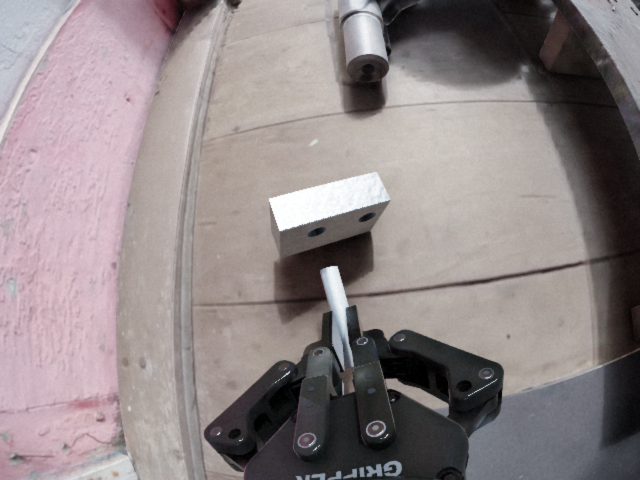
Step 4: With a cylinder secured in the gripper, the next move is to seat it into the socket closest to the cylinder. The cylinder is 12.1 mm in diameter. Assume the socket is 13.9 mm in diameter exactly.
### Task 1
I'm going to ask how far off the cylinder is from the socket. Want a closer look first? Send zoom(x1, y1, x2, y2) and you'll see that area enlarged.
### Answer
zoom(220, 180, 370, 330)
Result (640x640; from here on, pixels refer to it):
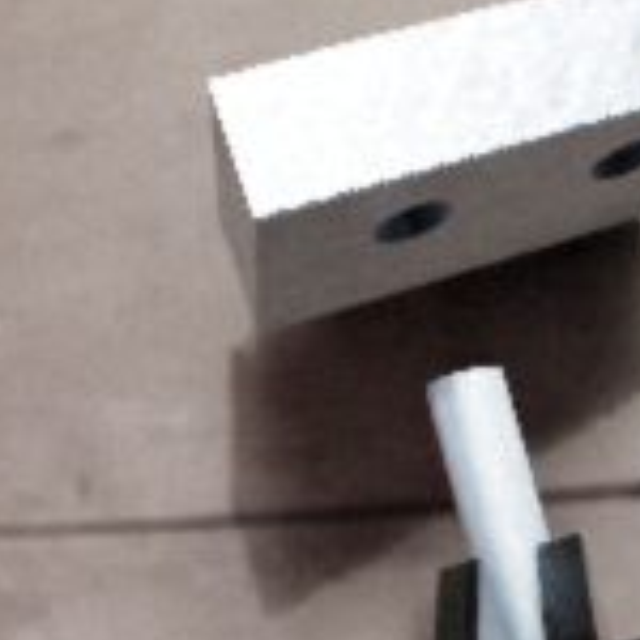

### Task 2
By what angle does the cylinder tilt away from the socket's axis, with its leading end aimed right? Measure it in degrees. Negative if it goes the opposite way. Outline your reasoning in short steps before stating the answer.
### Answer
Leading end at (463, 378)
30 mm back along its center line: (514, 564)
If it were straight, that would be at (533, 558)
The difference has a component of 19.7 px left
At about 6.61 px/mm, that's 19.7 / 6.61 = 3.0 mm
Its tail end leans asin(3.0 / 30) = 6° that way, so its leading end points right
=> 6

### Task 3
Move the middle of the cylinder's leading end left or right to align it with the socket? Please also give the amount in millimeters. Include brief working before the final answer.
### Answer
Leading end at (463, 378), socket at (413, 222)
Gap along the axis ≈ 26.8 mm
Pushed straight in, it lands at (404, 226)
Its miss has a component of 9.9 px left
Scale that way ≈ 6.2 px/mm
Offset = 9.9 / 6.2 = 1.6 mm
=> 1.6 mm right

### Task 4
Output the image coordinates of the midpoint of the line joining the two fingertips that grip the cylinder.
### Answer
(526, 605)

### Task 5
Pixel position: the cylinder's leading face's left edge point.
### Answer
(425, 388)

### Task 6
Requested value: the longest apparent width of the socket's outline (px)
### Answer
87

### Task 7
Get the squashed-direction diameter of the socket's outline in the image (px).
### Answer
29
